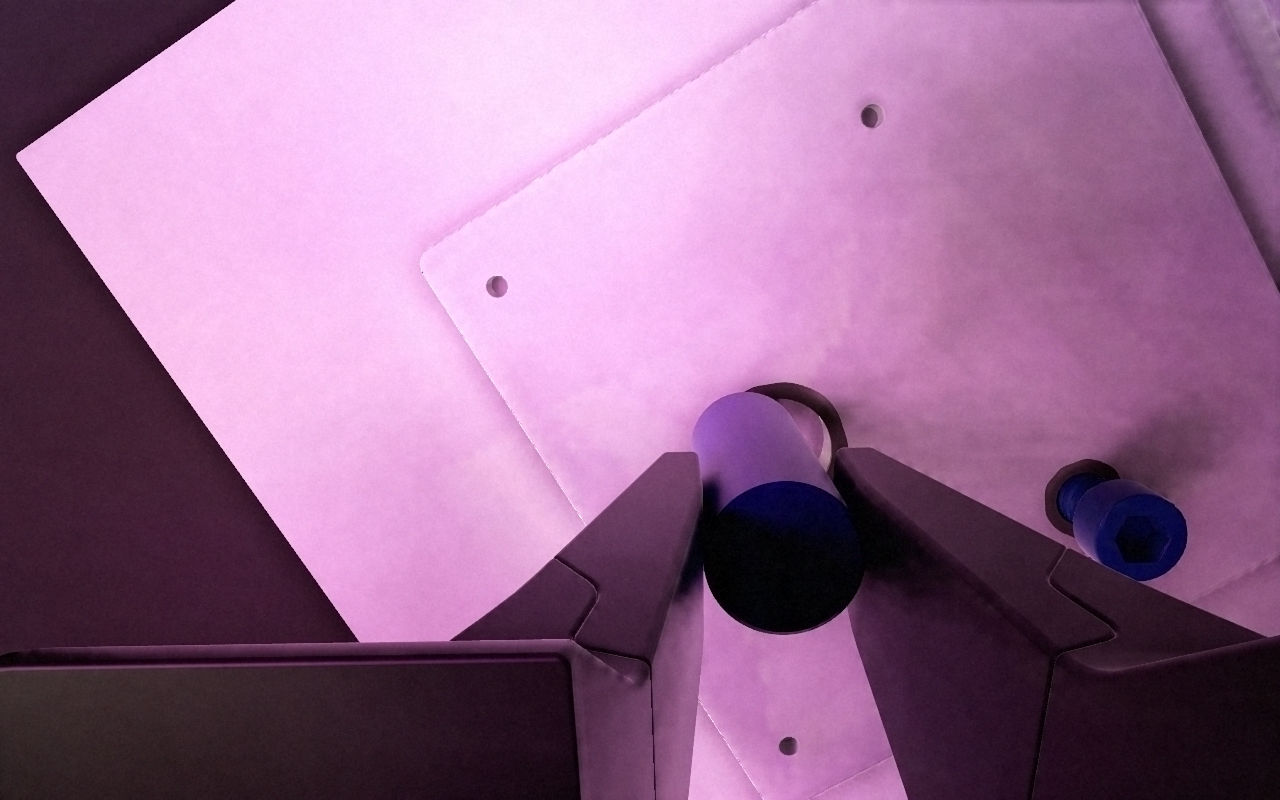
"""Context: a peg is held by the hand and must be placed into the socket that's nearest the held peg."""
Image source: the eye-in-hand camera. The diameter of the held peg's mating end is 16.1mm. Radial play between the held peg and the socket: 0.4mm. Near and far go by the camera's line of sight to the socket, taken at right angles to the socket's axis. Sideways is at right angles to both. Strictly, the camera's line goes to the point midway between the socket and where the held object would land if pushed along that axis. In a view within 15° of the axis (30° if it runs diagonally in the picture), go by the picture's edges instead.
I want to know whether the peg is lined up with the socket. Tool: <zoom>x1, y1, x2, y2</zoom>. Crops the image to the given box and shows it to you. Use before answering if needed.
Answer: <zoom>560, 250, 890, 580</zoom>
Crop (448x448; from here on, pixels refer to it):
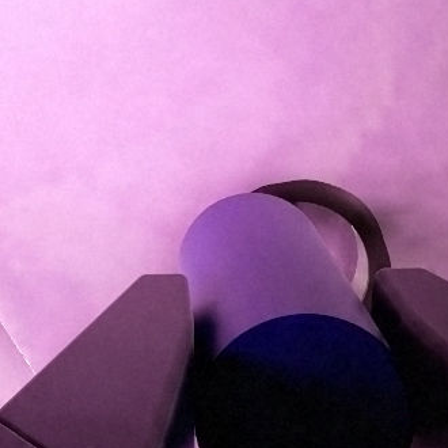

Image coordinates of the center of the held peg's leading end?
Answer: (251, 263)

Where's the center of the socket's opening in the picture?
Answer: (295, 273)

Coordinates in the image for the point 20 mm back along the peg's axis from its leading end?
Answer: (268, 312)

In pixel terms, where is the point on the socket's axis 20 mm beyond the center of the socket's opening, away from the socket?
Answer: (318, 323)

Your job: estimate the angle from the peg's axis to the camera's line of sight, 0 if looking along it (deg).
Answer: 14

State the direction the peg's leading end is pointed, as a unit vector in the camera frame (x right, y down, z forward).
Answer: [0.02, -0.19, 0.98]

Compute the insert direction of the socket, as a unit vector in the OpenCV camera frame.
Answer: [0.03, -0.20, 0.98]

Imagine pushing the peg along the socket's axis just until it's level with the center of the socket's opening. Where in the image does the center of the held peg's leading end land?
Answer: (245, 248)

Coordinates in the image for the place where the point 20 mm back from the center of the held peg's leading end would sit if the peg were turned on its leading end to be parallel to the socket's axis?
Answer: (268, 314)

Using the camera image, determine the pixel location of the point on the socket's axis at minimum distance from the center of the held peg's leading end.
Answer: (302, 290)

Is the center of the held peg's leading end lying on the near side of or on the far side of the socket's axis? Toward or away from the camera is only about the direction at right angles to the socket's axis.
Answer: Near side

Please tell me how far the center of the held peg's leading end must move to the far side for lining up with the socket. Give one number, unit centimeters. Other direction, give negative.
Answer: 0.50

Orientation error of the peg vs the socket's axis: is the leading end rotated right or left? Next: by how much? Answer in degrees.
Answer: 0 deg

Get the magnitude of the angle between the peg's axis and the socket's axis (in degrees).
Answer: 1

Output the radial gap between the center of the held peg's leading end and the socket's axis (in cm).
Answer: 0.65
